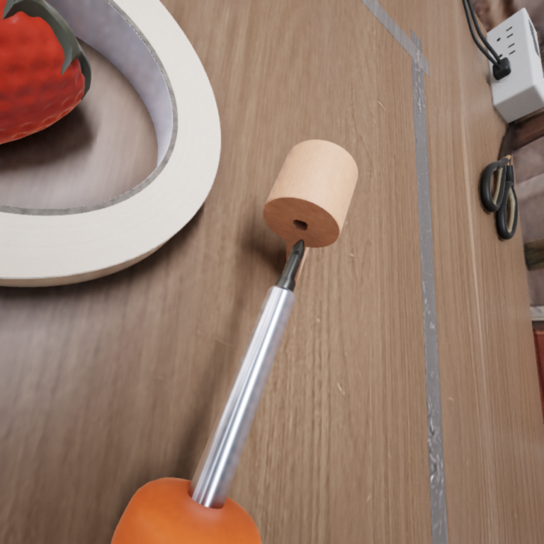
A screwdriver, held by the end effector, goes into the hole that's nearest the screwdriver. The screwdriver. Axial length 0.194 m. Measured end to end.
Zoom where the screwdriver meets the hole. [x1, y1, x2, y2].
[250, 180, 410, 340]
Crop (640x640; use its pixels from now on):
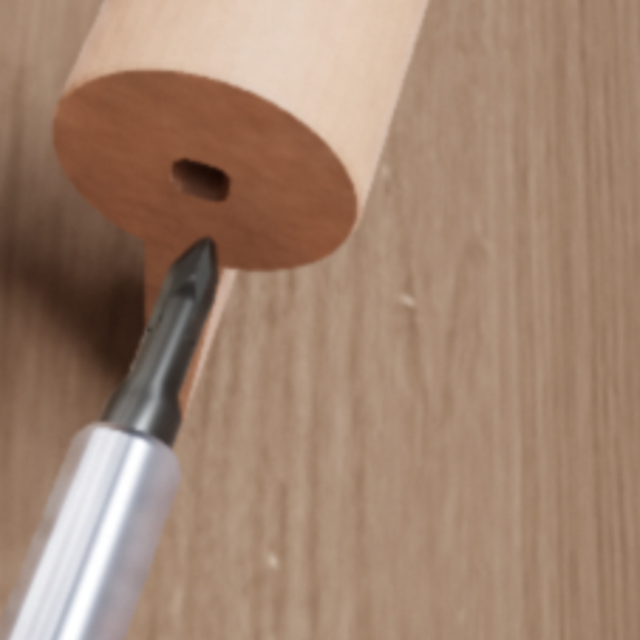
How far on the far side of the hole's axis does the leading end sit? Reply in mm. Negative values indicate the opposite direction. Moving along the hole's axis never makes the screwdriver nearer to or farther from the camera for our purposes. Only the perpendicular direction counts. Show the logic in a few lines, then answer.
Leading end at (207, 240), hole at (200, 181)
Gap along the axis ≈ 7.1 mm
Pushed straight in, it lands at (233, 171)
Its miss has a component of 21.1 px towards the camera
Scale that way ≈ 6.73 px/mm
Offset = 21.1 / 6.73 = 3.1 mm
Answer: -3.1
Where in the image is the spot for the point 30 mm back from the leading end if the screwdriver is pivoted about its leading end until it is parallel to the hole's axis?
(78, 589)
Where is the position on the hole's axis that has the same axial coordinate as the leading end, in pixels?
(173, 249)
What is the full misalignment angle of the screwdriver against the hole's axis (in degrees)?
2 degrees
